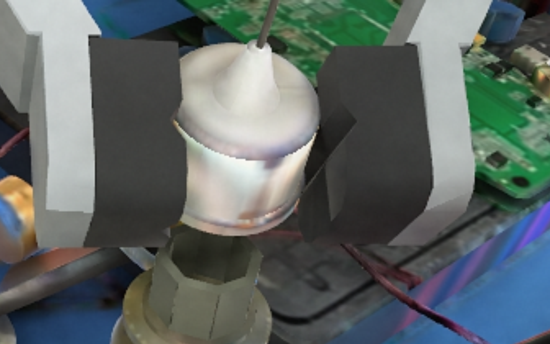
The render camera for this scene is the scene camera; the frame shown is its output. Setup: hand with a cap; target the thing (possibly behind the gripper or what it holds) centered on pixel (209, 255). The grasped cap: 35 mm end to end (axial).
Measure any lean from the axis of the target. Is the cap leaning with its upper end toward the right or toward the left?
Its upper end is leaning toward the right.
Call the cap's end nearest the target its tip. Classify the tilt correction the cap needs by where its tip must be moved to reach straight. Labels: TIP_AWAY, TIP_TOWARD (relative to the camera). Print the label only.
TIP_TOWARD
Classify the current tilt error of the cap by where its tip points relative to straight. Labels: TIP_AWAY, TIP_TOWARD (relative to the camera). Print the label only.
TIP_AWAY
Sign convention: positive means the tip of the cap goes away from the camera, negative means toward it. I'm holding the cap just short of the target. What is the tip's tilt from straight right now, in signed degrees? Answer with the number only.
10
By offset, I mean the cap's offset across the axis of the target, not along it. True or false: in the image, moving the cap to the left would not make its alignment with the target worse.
False
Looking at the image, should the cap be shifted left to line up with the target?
No
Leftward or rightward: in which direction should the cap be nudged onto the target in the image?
Rightward
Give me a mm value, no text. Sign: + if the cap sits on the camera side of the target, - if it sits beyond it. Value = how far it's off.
-2.6
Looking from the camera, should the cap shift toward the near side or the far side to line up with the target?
Near side
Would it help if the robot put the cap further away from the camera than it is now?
No
